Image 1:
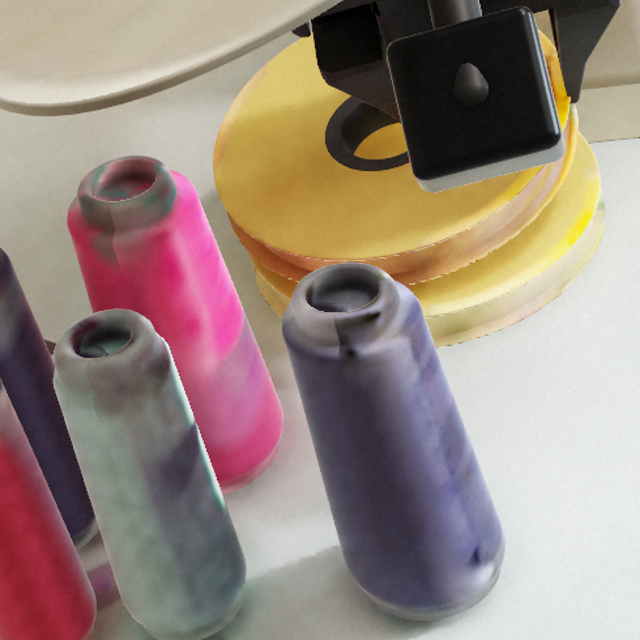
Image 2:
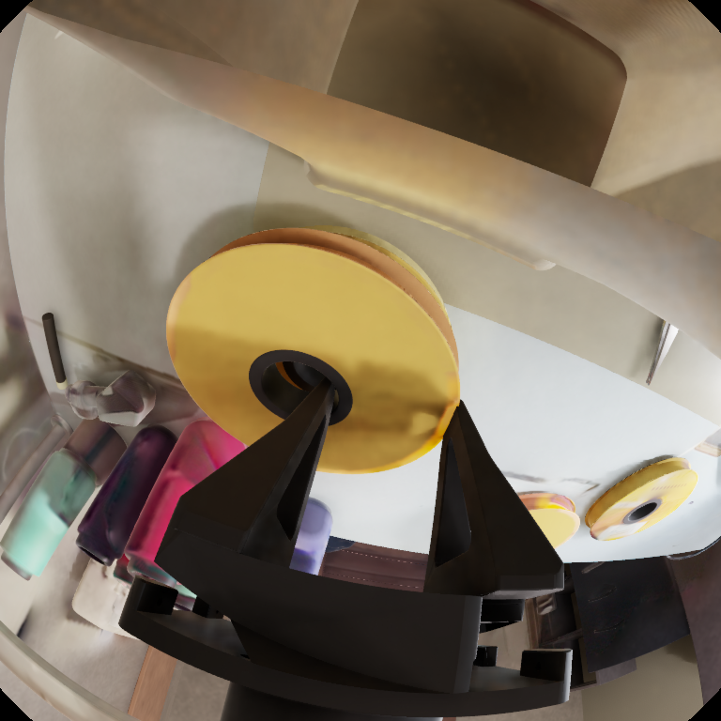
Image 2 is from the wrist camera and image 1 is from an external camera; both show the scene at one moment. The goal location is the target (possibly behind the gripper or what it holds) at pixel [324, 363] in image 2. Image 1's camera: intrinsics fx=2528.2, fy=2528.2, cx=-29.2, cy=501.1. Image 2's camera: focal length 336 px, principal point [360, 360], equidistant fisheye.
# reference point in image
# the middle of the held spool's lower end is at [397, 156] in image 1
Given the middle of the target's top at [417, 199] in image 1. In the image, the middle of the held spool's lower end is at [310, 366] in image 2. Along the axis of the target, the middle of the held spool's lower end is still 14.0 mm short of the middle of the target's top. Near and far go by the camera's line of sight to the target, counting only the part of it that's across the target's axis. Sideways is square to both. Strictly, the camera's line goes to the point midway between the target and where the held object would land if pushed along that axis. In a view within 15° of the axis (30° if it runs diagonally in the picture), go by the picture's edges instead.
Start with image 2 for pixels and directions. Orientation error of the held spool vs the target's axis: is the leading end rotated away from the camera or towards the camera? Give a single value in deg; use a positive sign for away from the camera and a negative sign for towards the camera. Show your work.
Leading end at [310, 366]
10 mm back along its center line: [303, 383]
If it were straight, that would be at [304, 381]
The difference has a component of 2.8 px away from the camera
At about 1.91 px/mm, that's 2.8 / 1.91 = 1.5 mm
Its rear end leans asin(1.5 / 10) = 9° that way, so its leading end points towards the camera
So: -9

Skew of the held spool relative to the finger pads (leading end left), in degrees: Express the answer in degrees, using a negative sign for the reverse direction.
0

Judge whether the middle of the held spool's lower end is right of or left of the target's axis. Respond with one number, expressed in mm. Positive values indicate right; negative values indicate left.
-5.2

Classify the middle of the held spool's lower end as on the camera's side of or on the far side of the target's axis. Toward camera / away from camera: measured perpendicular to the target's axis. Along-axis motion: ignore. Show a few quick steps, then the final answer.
Image 2: leading end at [310, 366], target at [324, 363]
Image 1: leading end at [397, 156], target at [417, 199]
Let g be the gap along the axis, d the offset away from image 2's camera, and s the offset to the right in image 2
s ≈ -5.2 mm
In image 2 it looks 3.5 mm out along the axis: 0.59 g + 0.81 d + 0.02 s = 3.5
In image 1 it looks 15.4 mm out along the axis: 0.8 g - 0.57 d - 0.18 s = 15.4
Solving: g = 14.0 mm, d = -5.7 mm
So: camera's side

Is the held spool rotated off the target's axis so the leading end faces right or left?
right

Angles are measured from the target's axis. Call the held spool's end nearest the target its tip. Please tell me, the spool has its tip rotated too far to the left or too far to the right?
Too far to the right.
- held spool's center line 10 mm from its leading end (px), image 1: [391, 136]
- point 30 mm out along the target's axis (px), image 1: [401, 128]
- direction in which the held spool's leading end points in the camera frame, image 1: [0.36, 0.59, 0.72]
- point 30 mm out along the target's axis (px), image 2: [310, 405]
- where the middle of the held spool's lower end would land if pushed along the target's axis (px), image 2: [317, 349]
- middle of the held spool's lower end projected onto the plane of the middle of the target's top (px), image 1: [405, 189]
